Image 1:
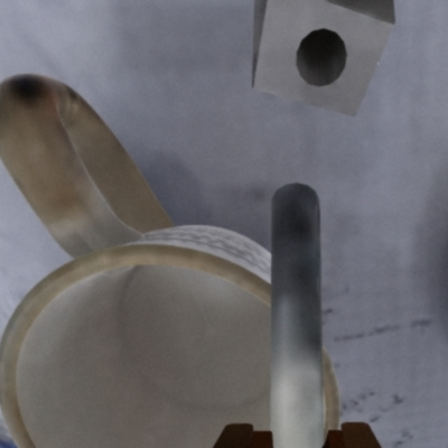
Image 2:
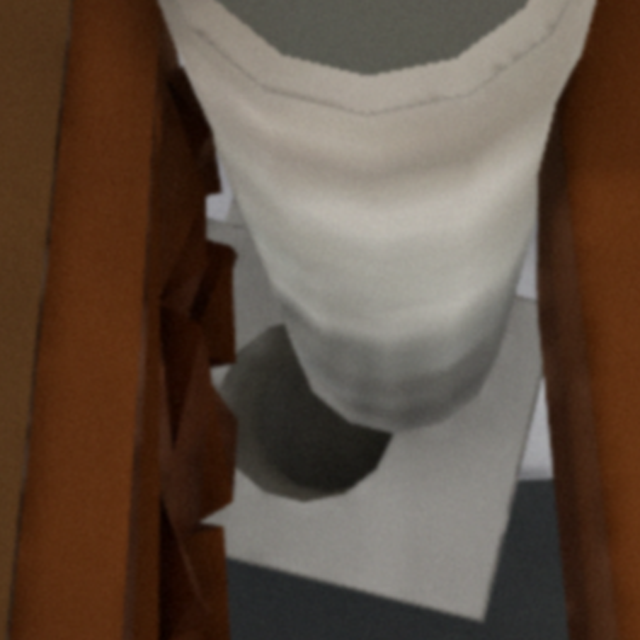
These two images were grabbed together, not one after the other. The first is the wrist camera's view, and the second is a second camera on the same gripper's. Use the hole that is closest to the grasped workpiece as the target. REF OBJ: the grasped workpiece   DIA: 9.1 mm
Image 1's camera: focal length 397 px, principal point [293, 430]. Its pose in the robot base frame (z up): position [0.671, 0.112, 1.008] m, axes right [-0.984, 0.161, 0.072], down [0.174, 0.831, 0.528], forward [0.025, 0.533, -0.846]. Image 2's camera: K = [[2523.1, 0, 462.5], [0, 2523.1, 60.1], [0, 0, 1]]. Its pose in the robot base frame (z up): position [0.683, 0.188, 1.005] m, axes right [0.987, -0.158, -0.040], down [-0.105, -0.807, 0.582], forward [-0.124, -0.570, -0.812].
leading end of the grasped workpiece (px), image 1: [295, 198]
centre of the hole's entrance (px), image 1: [321, 59]
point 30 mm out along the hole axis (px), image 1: [324, 186]
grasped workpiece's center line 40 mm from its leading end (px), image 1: [296, 410]
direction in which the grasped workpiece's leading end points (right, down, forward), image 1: [0.00, -0.99, 0.16]
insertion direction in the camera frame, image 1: [0.00, -0.97, 0.23]
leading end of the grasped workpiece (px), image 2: [397, 330]
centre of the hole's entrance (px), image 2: [306, 409]
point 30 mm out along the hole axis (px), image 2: [278, 397]
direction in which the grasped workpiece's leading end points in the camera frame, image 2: [-0.02, 0.23, 0.97]
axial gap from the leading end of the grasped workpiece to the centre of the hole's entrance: 30 mm
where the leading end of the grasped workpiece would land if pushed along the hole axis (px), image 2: [400, 357]
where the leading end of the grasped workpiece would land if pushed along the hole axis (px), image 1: [294, 75]

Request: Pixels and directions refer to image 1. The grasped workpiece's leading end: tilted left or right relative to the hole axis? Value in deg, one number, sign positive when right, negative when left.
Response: 0

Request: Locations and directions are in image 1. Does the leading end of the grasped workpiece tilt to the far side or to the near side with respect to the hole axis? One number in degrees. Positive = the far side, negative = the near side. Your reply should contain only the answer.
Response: -4

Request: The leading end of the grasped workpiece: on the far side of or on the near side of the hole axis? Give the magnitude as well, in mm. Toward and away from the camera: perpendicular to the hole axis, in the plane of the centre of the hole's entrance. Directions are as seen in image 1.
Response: far side, 2 mm

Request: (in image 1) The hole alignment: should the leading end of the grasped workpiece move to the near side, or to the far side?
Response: near side
